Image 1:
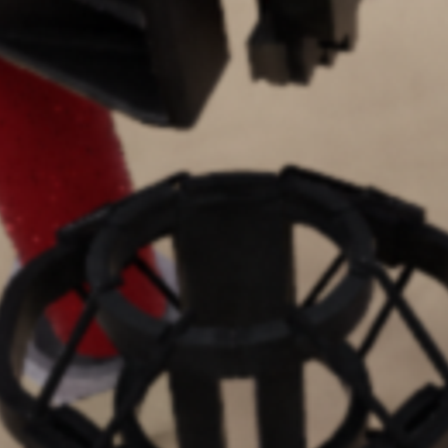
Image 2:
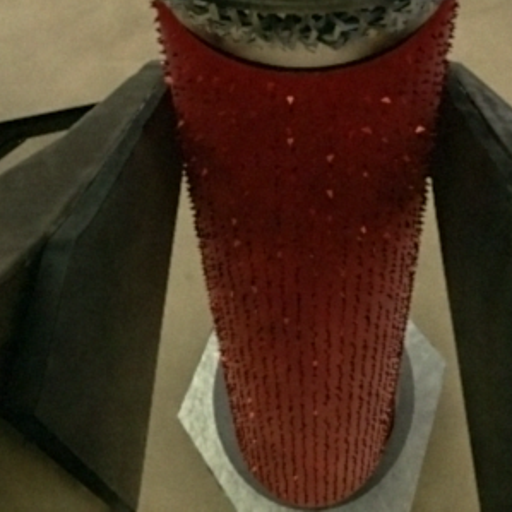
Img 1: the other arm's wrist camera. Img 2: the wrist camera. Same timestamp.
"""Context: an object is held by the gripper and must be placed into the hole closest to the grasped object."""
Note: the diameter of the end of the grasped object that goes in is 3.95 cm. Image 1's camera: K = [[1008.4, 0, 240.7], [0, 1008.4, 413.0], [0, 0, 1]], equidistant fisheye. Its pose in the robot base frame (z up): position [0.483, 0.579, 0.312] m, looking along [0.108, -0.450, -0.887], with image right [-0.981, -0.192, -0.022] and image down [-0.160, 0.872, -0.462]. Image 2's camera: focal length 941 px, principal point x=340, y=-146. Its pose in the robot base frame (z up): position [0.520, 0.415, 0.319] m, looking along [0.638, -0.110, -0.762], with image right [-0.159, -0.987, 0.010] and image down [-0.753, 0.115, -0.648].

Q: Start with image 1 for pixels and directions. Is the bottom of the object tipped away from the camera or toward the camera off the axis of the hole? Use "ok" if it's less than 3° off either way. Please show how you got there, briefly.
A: If it were straight, the object would be seen about 35° from end-on
It's seen about 39° from end-on
Its tail end leans 39 - 35 = 4° away from the camera, so its bottom points toward the camera
Final answer: Toward
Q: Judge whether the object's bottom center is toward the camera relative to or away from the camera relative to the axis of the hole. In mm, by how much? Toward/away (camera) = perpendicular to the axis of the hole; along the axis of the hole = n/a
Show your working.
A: Bottom at x=109, y=309, hole at x=89, y=308
Gap along the axis ≈ 3.3 mm
Pushed straight in, it lands at x=110, y=315
Its miss has a component of 11.6 px toward the camera
Scale that way ≈ 2.51 px/mm
Offset = 11.6 / 2.51 = 4.6 mm
Final answer: Toward, 4.6 mm
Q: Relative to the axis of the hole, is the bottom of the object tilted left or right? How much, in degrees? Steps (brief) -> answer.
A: Bottom at x=109, y=309
50 mm back along its center line: x=69, y=207
If it were straight, that would be at x=86, y=212
The difference has a component of 15.1 px left
At about 3.53 px/mm, that's 15.1 / 3.53 = 4.3 mm
Its tail end leans asin(4.3 / 50) = 5° that way, so its bottom points right
Final answer: Right, 5°
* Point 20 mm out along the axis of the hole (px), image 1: x=80, y=273
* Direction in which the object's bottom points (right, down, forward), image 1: [0.12, 0.50, 0.86]
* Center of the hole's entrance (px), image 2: x=314, y=389
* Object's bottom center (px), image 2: x=312, y=419
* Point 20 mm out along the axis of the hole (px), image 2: x=313, y=371
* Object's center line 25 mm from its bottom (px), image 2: x=312, y=386
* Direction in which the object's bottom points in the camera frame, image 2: [-0.02, 0.73, 0.69]
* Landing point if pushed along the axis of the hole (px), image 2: x=313, y=422
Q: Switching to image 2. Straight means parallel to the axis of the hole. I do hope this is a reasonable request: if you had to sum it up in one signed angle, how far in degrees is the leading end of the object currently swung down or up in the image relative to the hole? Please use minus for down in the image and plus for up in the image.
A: -6°
